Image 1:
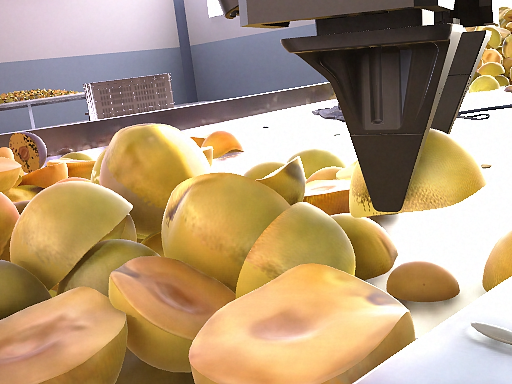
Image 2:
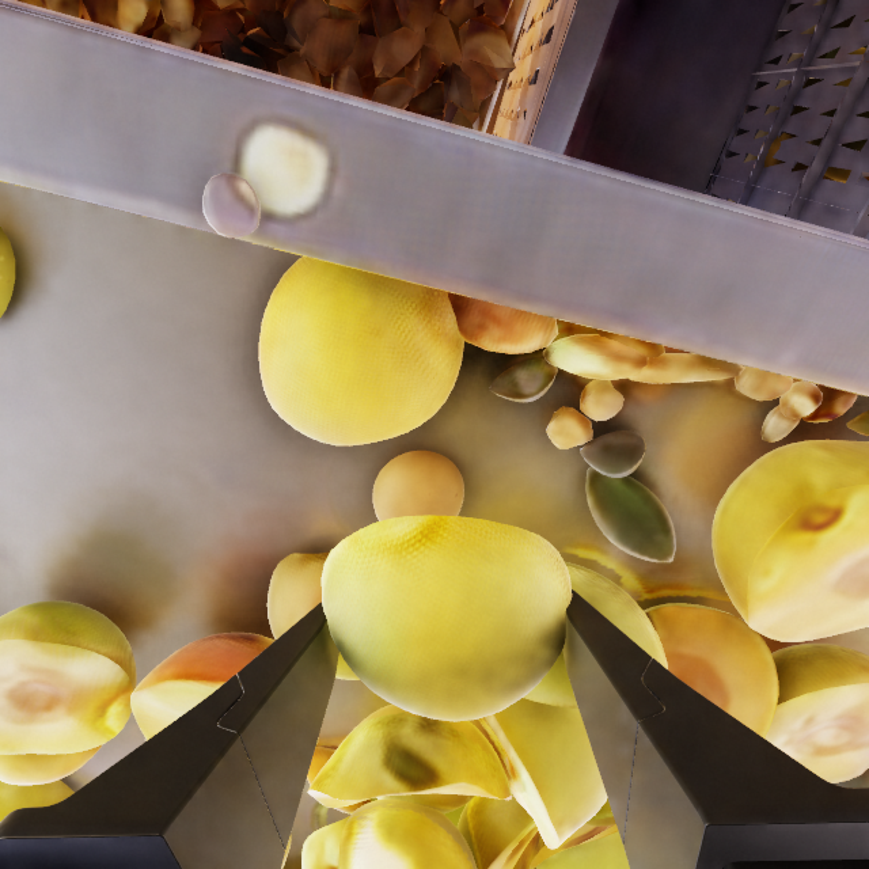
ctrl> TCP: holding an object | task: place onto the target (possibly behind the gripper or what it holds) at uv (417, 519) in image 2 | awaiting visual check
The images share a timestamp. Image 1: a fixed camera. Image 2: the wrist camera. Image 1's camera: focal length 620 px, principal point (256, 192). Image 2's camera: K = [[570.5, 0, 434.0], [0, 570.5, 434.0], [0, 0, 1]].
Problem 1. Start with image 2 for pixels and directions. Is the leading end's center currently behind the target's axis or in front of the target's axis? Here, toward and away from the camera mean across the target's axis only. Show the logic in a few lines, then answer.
Image 2: leading end at (444, 588), target at (417, 519)
Image 1: leading end at (416, 199), target at (419, 262)
Let g be the gap along the axis, d the offset away from image 2's camera, and s the offset to the right in image 2
s ≈ 7.8 mm
In image 2 it looks 17.7 mm out along the axis: 0.63 g + 0.78 d - 0.03 s = 17.7
In image 1 it looks 27.5 mm out along the axis: 0.94 g + 0.1 d - 0.31 s = 27.5
Solving: g = 32.1 mm, d = -3.0 mm
Answer: in front
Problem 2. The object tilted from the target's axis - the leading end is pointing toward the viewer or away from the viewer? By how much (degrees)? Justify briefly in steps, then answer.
If it were straight, the object would be seen about 46° from end-on
It's seen about 53° from end-on
Its back end leans 53 - 46 = 7° away from the viewer, so its leading end points toward the viewer
Answer: toward, 7°
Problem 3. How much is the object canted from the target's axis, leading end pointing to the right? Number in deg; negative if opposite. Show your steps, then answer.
Leading end at (444, 588)
30 mm back along its center line: (445, 700)
If it were straight, that would be at (446, 690)
The difference has a component of 1.0 px to the left
At about 4.55 px/mm, that's 1.0 / 4.55 = 0.2 mm
Its back end leans asin(0.2 / 30) = 0° that way
Answer: 0
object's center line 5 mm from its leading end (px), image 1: (414, 188)
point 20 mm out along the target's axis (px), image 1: (416, 221)
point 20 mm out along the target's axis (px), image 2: (416, 564)
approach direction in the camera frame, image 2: [0.00, -0.51, 0.86]
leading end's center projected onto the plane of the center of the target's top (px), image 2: (442, 512)
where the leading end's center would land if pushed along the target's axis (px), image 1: (421, 268)
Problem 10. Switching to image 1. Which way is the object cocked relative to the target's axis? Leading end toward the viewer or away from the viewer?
toward
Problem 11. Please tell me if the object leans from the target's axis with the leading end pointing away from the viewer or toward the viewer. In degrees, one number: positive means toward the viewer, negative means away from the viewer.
3
